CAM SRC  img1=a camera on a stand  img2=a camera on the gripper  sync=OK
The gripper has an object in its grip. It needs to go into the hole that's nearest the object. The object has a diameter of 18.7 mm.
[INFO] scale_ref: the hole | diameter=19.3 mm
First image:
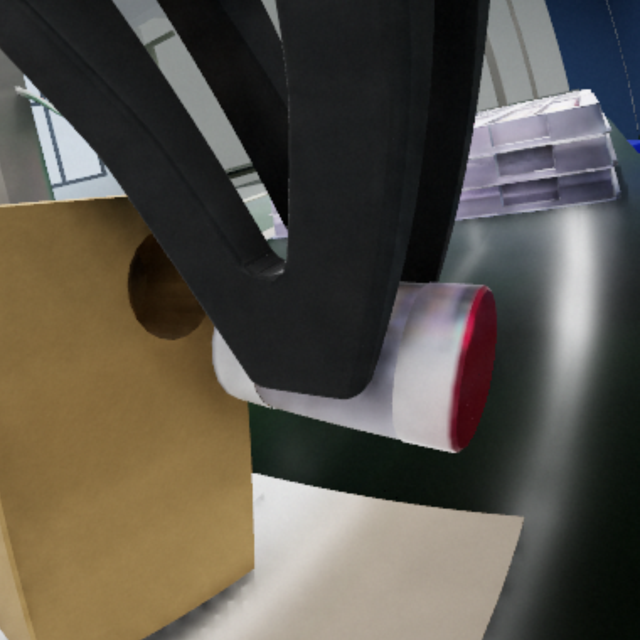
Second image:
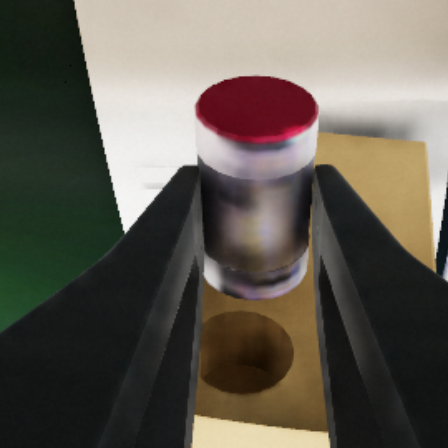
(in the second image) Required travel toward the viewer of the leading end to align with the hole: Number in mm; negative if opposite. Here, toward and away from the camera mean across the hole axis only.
7.6

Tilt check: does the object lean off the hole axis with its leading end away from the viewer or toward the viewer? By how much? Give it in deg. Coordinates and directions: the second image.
5° toward

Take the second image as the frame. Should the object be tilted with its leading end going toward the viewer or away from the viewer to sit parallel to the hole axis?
Away
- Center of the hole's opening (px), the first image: [173, 283]
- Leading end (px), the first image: [252, 335]
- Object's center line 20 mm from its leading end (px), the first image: [375, 355]
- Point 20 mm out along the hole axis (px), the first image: [264, 283]
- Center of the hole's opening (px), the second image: [241, 350]
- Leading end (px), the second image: [253, 264]
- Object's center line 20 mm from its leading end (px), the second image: [255, 176]
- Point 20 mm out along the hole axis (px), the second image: [243, 286]
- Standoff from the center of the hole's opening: 17.2 mm
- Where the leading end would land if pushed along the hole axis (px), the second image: [250, 319]
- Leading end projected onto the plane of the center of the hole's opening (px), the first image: [176, 328]

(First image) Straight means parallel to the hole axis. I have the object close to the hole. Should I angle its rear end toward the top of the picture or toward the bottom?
Top

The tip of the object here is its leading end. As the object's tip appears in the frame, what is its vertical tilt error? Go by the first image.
Tip tilted up
